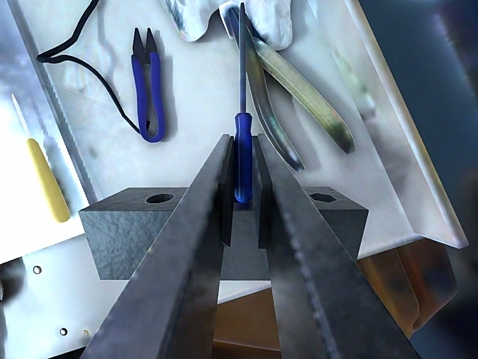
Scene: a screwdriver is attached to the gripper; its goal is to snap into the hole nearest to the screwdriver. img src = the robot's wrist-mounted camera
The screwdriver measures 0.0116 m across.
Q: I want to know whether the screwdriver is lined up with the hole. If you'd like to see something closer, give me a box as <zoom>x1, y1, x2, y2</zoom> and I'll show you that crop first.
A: <zoom>210, 130, 330, 250</zoom>
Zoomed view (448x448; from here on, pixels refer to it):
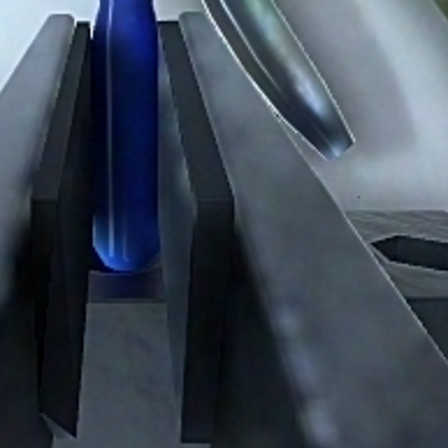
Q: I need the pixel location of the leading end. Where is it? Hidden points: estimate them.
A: (127, 261)
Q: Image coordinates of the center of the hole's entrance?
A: (115, 252)
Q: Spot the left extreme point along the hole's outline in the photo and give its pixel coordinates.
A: (68, 253)
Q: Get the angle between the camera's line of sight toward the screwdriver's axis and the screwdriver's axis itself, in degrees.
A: 66°
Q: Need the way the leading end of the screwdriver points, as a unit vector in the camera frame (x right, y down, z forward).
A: [0.01, 0.96, 0.29]
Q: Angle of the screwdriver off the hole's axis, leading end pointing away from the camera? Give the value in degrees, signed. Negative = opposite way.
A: 1
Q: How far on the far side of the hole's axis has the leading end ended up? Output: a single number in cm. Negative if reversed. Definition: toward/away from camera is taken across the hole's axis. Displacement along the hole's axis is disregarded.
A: -0.54
